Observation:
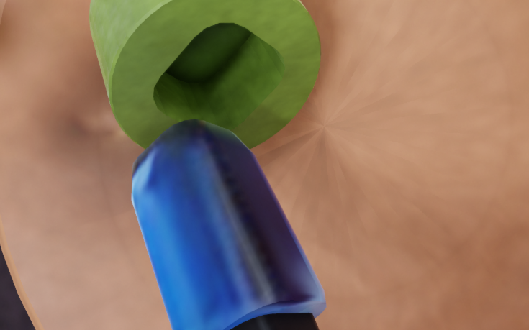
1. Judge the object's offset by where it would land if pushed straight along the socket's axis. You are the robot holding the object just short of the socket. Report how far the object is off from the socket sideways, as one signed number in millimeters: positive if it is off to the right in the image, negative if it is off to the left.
-13.6 mm
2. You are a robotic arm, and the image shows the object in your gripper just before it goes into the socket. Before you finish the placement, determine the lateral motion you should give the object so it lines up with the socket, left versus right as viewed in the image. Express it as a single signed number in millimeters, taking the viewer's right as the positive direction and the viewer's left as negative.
+13.6 mm
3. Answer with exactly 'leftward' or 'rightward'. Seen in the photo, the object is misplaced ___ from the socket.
leftward
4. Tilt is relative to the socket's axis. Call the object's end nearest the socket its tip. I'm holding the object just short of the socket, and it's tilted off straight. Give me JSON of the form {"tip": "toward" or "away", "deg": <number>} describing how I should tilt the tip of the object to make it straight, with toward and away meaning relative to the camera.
{"tip": "away", "deg": 11}
